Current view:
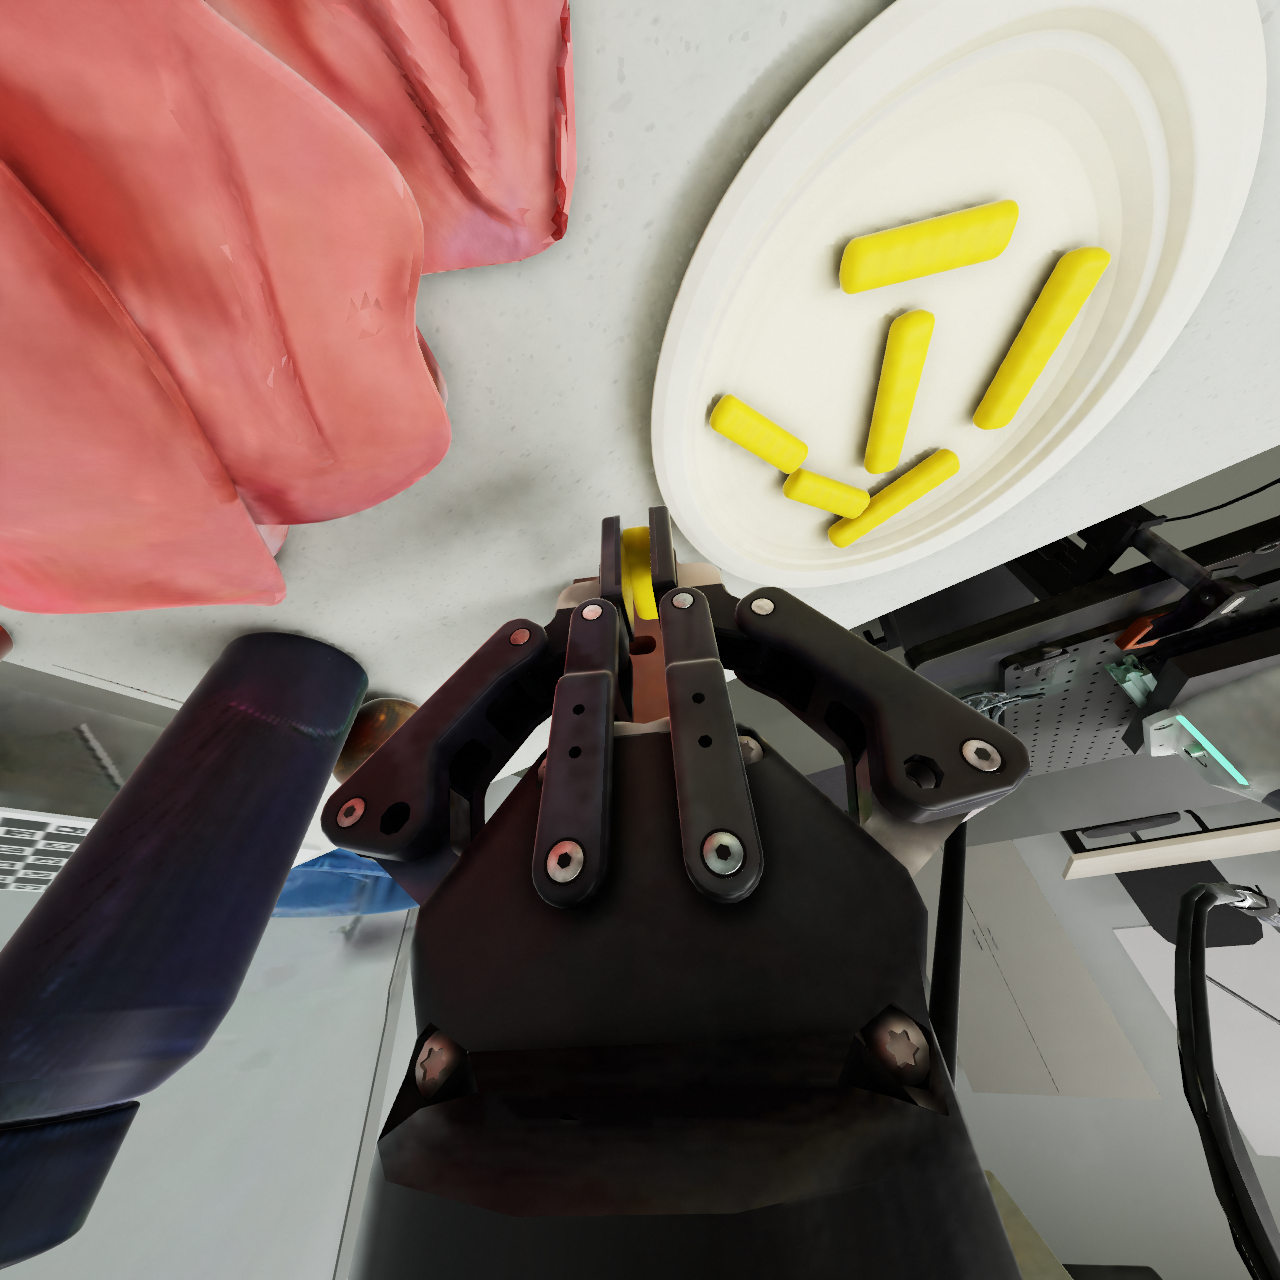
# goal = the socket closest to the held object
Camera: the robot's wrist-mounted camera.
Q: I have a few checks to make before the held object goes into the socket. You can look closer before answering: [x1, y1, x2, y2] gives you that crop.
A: [570, 530, 740, 700]
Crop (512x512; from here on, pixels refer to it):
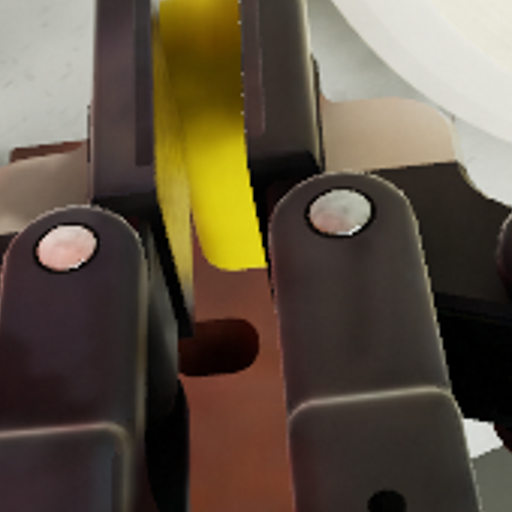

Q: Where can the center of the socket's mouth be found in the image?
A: (214, 347)

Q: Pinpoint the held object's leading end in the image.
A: (249, 248)

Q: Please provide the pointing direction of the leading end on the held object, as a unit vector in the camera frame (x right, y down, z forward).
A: [0.14, 0.50, 0.86]

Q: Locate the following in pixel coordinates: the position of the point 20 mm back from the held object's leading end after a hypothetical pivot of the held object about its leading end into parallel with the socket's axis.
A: (229, 141)

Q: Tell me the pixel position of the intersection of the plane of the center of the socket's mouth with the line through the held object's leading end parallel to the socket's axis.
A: (263, 327)

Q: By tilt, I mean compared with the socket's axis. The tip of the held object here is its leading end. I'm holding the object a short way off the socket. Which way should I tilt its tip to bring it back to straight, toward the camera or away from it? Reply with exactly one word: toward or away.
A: toward

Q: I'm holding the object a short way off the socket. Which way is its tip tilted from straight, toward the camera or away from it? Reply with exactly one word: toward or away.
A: away

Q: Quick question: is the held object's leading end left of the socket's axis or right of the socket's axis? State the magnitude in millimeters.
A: 7.7 mm right

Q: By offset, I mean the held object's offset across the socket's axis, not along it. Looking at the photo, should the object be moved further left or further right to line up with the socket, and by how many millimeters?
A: Further left, 7.7 mm
